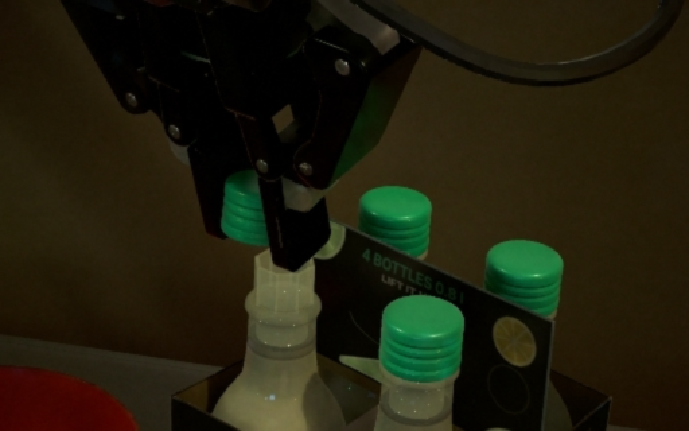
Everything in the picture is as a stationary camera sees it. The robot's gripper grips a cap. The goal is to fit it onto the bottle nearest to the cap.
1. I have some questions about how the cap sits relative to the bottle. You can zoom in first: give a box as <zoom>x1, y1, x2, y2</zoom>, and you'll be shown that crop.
<zoom>140, 170, 330, 360</zoom>
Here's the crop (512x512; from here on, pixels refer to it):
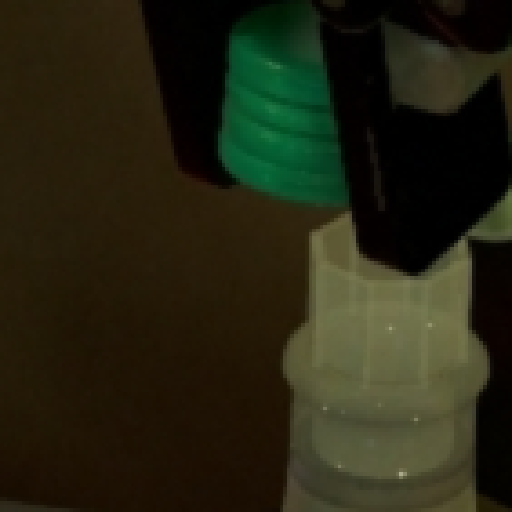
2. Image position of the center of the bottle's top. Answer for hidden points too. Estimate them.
(391, 247)
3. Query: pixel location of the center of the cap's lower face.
(323, 166)
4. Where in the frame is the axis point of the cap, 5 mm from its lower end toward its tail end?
(327, 129)
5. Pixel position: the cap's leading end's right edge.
(428, 176)
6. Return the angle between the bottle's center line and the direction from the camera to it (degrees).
61
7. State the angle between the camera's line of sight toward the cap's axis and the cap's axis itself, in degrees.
67
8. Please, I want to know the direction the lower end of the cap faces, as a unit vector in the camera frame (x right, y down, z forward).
[-0.11, 0.92, 0.38]
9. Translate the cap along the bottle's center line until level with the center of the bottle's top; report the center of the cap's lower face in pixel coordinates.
(321, 228)
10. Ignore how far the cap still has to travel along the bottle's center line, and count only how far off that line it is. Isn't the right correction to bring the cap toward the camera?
Yes
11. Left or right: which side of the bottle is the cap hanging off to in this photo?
left
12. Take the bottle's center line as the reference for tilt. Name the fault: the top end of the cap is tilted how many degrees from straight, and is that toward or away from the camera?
5 degrees away from the camera
